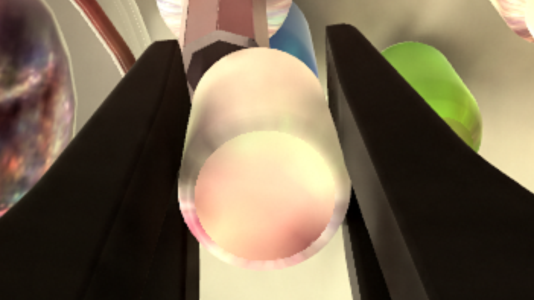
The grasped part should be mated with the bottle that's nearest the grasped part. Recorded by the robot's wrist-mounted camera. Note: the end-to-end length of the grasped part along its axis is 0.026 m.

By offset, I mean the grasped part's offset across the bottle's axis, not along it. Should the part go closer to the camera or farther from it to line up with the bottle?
Closer
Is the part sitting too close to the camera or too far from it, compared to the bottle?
Too far
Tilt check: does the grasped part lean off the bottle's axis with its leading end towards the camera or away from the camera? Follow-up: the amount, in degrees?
away, 11 degrees
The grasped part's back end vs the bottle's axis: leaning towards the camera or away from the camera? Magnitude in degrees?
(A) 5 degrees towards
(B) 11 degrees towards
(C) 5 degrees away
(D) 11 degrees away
B
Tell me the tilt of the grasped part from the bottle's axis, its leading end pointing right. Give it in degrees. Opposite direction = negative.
0
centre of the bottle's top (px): (222, 74)
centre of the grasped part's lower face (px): (258, 109)
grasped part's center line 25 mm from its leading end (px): (264, 193)
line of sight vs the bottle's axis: 28 degrees
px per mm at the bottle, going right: 7.7
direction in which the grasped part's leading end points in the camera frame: [-0.02, -0.25, 0.97]
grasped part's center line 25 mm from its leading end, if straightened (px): (266, 237)
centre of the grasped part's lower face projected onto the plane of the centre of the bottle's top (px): (257, 87)
